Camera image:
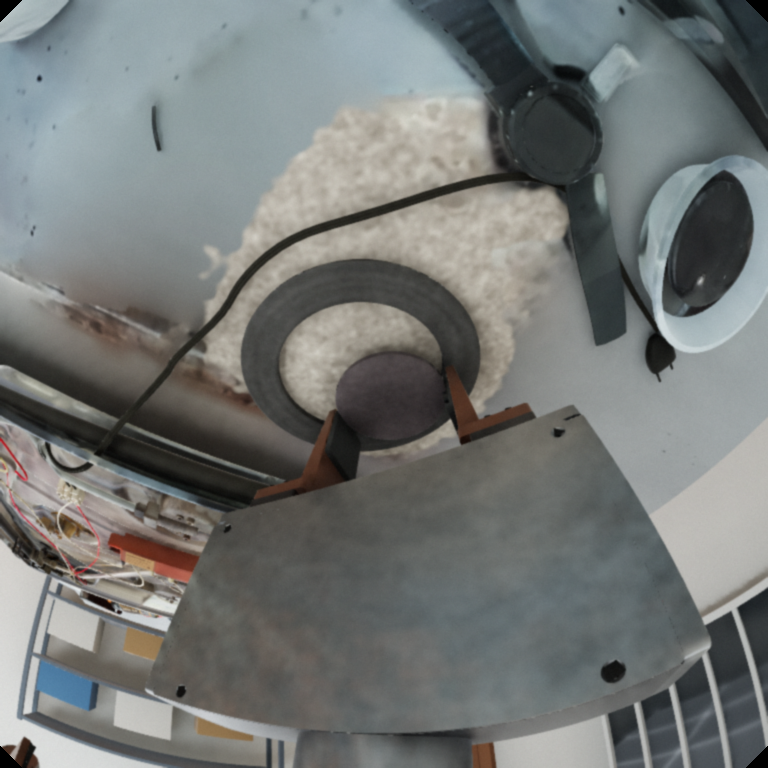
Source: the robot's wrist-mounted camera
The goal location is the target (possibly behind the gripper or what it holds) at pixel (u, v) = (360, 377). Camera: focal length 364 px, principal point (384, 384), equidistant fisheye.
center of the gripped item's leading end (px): (391, 396)
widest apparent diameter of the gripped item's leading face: 110 px
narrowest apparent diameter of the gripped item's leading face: 85 px
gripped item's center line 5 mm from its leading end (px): (391, 402)
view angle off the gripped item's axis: 40.0°
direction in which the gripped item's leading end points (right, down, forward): [-0.03, -0.61, 0.79]
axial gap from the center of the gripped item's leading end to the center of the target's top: 3.6 mm
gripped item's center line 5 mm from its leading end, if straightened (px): (391, 403)
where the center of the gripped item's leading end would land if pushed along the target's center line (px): (390, 391)

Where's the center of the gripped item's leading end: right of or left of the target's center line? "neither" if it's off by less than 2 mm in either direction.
right

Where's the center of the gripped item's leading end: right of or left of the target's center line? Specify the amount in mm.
15.0 mm right

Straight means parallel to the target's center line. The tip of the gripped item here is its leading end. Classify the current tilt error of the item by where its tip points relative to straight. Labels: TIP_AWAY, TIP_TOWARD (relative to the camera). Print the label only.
TIP_AWAY

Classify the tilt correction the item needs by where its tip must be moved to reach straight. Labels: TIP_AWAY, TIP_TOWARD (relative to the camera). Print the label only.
TIP_TOWARD

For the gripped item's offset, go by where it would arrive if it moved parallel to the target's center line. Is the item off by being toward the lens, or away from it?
Away from the lens, 10.9 mm.

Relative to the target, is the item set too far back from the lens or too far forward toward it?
Too far back from the lens, 10.9 mm.
